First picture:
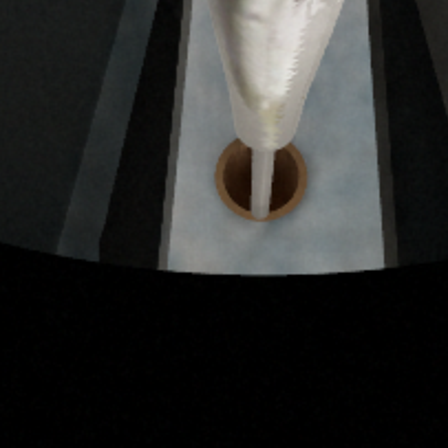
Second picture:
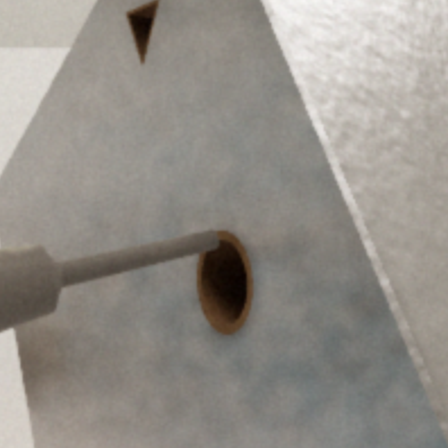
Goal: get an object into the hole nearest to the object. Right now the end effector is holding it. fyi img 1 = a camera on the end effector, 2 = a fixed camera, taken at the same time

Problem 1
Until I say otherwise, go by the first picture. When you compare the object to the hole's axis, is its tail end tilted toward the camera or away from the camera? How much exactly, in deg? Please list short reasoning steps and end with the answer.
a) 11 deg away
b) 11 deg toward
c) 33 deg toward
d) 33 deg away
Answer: If it were straight, the object would be seen about 18° from end-on
It's seen about 29° from end-on
Its tail end leans 29 - 18 = 11° away from the camera, so its leading end points toward the camera
=> a
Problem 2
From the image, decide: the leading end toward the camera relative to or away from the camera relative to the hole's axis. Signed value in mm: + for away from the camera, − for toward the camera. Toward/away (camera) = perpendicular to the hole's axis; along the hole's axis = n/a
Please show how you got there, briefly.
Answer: The first picture: leading end at [259, 210], hole at [261, 176]
The second picture: leading end at [214, 239], hole at [223, 282]
Let g be the gap along the axis, d the offset away from the first picture's camera, and s the offset to the right in the first picture
s ≈ 0.1 mm
In the first picture it looks -3.8 mm out along the axis: 0.33 g + 0.94 d = -3.8
In the second picture it looks 0.7 mm out along the axis: 0.84 g + 0.26 d + 0.48 s = 0.7
Solving: g = 2.3 mm, d = -4.8 mm
=> -4.8
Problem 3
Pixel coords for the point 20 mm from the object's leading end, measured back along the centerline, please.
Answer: [266, 113]
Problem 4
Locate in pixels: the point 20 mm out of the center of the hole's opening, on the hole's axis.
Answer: [265, 111]
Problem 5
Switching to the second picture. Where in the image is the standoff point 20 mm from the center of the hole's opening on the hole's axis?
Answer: [40, 292]
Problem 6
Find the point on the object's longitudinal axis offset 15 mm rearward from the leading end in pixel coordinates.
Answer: [74, 271]
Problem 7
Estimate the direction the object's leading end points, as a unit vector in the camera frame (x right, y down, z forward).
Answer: [0.88, -0.13, 0.45]
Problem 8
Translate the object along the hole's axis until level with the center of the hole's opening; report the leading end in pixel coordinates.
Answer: [232, 238]
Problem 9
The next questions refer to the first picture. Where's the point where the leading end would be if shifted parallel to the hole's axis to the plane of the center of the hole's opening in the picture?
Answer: [259, 217]
